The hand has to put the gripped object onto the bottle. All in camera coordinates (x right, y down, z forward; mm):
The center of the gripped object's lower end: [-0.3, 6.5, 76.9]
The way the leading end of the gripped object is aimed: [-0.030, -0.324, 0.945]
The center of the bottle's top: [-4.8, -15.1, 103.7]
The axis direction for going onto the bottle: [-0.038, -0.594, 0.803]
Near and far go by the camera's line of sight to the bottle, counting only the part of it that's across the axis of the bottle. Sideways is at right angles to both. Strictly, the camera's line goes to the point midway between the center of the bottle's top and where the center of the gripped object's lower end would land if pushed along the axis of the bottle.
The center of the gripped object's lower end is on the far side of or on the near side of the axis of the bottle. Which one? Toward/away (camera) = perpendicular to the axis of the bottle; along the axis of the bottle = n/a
far side
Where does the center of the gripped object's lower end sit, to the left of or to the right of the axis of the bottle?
right
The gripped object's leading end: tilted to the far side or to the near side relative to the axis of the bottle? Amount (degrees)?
18° to the far side
